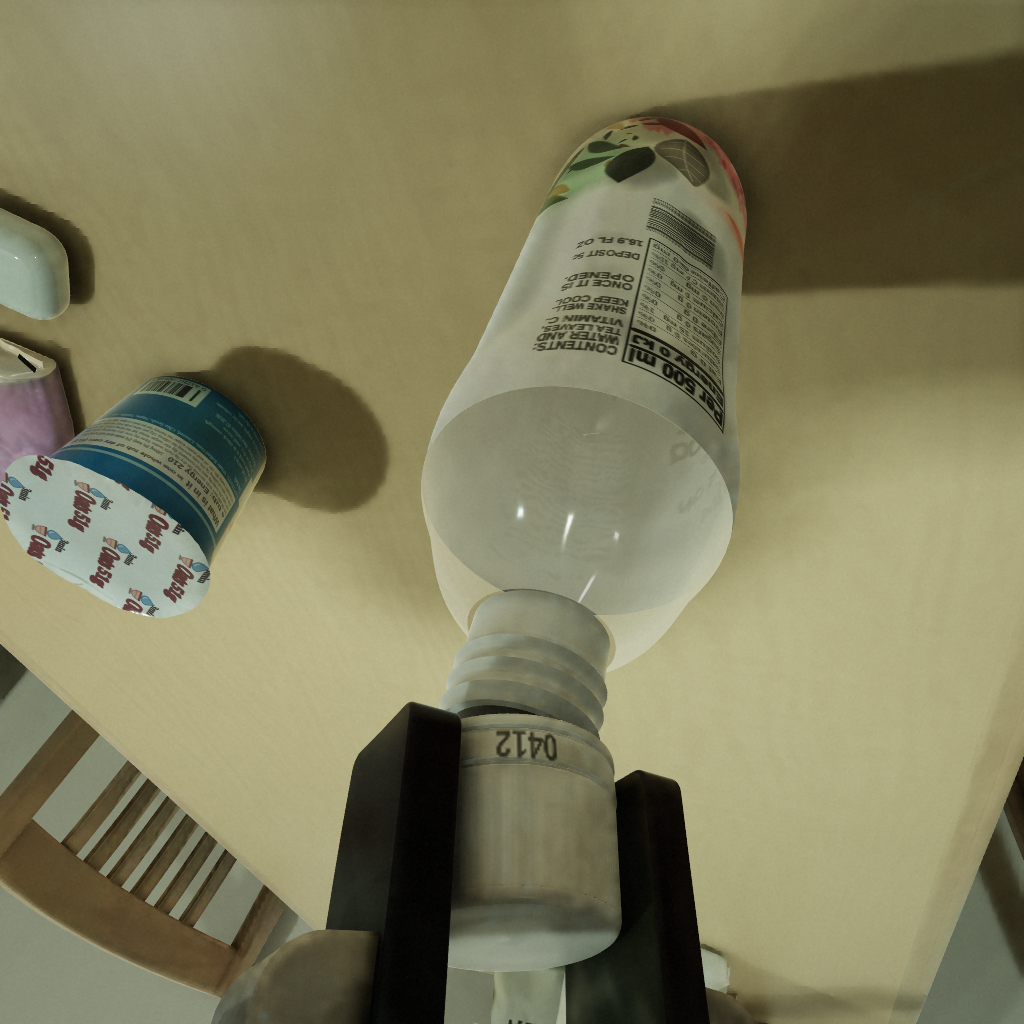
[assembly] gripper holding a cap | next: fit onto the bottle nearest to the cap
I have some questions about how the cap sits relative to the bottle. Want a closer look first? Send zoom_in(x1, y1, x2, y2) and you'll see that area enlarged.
zoom_in(210, 594, 640, 1024)
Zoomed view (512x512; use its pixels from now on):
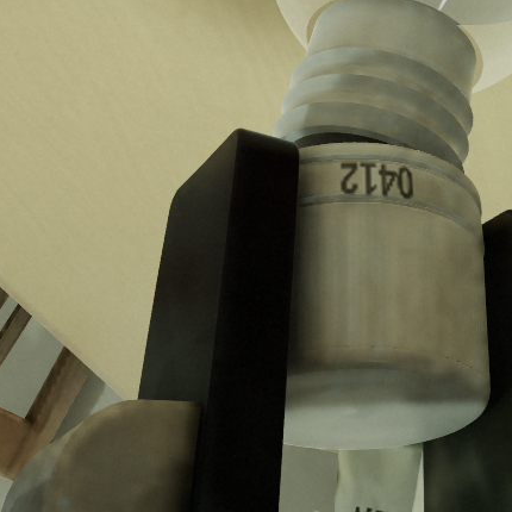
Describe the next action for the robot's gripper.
Tilt the cap's back end 14° left and 3° to the far side, pivoting on its leading end. Move the cap 3 mm to the far side. Then push it straight on.
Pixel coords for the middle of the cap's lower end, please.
(352, 208)
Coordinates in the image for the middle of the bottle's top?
(361, 178)
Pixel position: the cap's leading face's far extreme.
(339, 265)
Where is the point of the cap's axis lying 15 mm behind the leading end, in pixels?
(353, 331)
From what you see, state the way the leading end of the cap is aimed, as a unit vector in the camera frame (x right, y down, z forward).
[-0.02, -0.69, 0.72]
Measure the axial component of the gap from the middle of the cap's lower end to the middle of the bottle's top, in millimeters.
6
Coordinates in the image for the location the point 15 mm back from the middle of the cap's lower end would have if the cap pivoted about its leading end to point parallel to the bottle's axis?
(322, 329)
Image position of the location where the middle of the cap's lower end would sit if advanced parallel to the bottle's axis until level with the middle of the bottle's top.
(363, 166)
